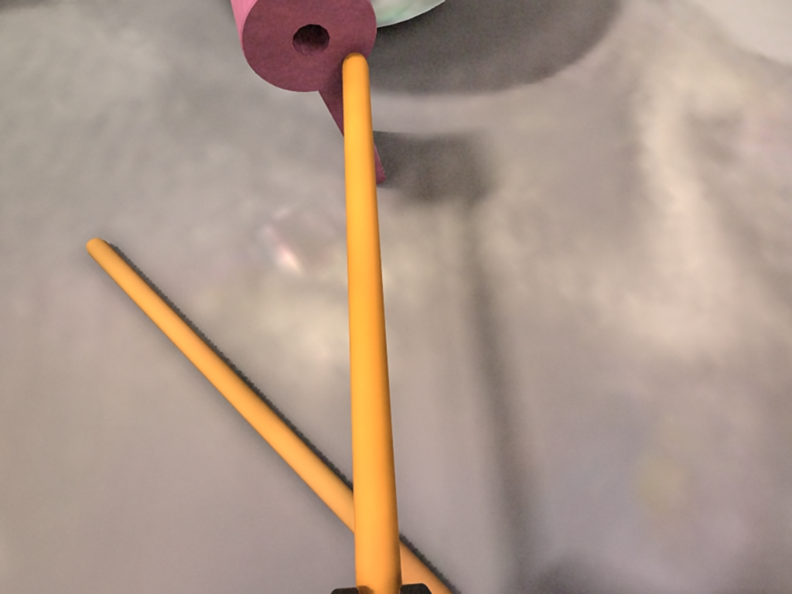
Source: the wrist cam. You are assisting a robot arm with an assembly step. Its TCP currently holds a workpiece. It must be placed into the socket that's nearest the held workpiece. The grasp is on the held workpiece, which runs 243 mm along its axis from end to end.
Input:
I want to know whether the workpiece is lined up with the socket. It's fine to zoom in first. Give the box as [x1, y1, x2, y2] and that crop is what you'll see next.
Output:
[260, 20, 450, 210]
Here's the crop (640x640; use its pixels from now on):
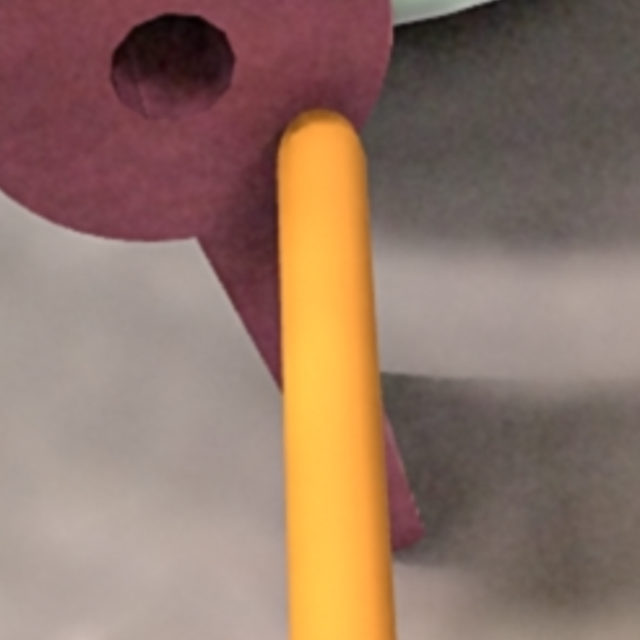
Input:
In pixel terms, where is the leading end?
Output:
(320, 138)
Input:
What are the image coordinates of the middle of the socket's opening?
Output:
(173, 69)
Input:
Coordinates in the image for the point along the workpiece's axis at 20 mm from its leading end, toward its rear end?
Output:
(329, 345)
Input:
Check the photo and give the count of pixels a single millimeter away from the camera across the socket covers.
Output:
11.9
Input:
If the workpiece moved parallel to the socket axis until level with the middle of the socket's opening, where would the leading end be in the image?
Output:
(314, 121)
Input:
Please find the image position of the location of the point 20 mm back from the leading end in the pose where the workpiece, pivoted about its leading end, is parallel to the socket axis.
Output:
(389, 346)
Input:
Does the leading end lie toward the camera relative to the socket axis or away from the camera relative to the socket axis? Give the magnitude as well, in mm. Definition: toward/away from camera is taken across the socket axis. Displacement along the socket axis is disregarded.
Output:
8.4 mm away
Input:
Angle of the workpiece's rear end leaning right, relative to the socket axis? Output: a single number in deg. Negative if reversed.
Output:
-12
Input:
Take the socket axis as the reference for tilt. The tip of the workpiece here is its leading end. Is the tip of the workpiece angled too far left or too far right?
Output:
Too far right
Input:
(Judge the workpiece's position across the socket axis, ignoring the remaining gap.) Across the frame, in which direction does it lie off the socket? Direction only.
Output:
right
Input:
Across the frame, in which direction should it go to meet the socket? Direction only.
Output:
left
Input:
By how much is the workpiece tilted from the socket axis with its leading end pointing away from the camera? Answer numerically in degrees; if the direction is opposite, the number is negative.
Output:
4
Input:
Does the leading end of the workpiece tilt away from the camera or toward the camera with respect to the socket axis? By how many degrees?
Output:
4° away
